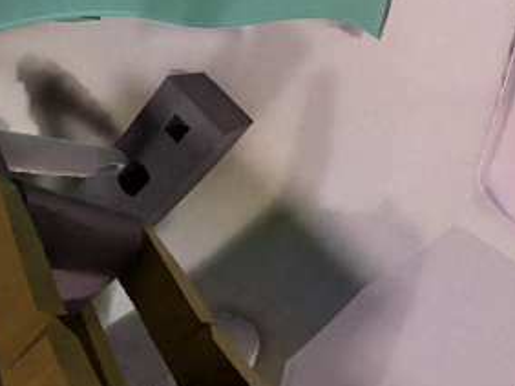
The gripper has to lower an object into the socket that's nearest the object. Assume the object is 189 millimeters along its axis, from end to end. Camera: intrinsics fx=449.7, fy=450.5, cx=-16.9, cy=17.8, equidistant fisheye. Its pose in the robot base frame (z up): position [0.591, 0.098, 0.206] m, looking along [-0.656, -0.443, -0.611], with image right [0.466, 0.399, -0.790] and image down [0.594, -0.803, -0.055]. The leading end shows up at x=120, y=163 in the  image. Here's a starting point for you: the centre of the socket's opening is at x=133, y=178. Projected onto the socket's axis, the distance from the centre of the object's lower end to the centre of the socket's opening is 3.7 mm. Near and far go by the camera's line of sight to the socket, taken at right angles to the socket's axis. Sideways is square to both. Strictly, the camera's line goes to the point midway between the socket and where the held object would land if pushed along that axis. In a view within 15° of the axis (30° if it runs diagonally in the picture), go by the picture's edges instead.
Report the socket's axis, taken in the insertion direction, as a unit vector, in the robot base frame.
[0.00, 0.00, -1.00]
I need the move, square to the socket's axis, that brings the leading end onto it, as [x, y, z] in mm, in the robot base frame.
[8.2, -2.5, 0.0]
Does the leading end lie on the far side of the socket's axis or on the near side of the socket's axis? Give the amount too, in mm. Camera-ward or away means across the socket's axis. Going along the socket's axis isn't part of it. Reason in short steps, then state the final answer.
Leading end at x=120, y=163, socket at x=133, y=178
Gap along the axis ≈ 3.7 mm
Pushed straight in, it lands at x=125, y=161
Its miss has a component of 2.1 px to the far side
Scale that way ≈ 1.82 px/mm
Offset = 2.1 / 1.82 = 1.2 mm
=> far side, 1.2 mm
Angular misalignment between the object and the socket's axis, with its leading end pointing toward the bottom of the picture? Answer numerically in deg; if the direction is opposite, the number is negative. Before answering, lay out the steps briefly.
Leading end at x=120, y=163
50 mm back along its center line: x=41, y=155
If it were straight, that would be at x=41, y=187
The difference has a component of 30.1 px toward the top of the picture
At about 2.7 px/mm, that's 30.1 / 2.7 = 11.1 mm
Its back end leans asin(11.1 / 50) = 13° that way, so its leading end points toward the bottom of the picture
=> 13
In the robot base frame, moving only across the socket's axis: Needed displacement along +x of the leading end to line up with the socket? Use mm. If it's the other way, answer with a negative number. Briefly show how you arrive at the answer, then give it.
Move toward the bottom of the picture ≈ 8.5 mm, along [0.91, -0.42, 0.00]
Move to the far side ≈ -1.1 mm, along [-0.42, -0.91, 0.00]
x: 8.5 × 0.91 + -1.1 × -0.42 = 8.2 mm
=> 8.2
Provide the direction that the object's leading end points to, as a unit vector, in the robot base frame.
[0.18, -0.15, -0.97]
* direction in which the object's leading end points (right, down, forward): [0.79, 0.28, 0.55]
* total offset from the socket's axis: 8.5 mm
